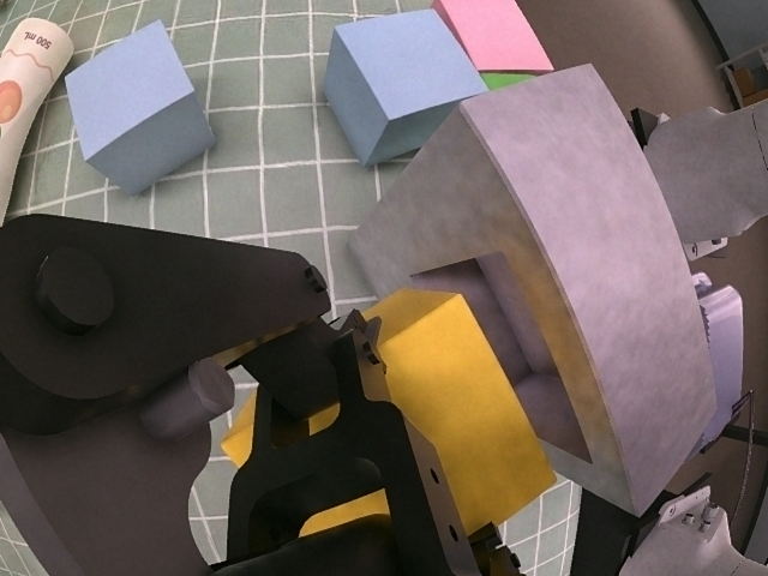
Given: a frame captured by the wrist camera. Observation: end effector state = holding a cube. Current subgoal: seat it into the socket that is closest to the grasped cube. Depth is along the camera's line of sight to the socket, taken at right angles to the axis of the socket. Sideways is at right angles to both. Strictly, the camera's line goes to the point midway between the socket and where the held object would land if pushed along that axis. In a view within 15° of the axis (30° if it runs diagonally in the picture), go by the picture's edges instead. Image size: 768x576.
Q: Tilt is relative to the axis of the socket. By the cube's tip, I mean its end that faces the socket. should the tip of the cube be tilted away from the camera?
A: yes
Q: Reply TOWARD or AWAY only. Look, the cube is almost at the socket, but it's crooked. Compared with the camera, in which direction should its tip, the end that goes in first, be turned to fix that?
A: AWAY
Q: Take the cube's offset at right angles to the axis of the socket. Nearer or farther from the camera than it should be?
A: farther
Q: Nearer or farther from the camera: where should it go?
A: nearer
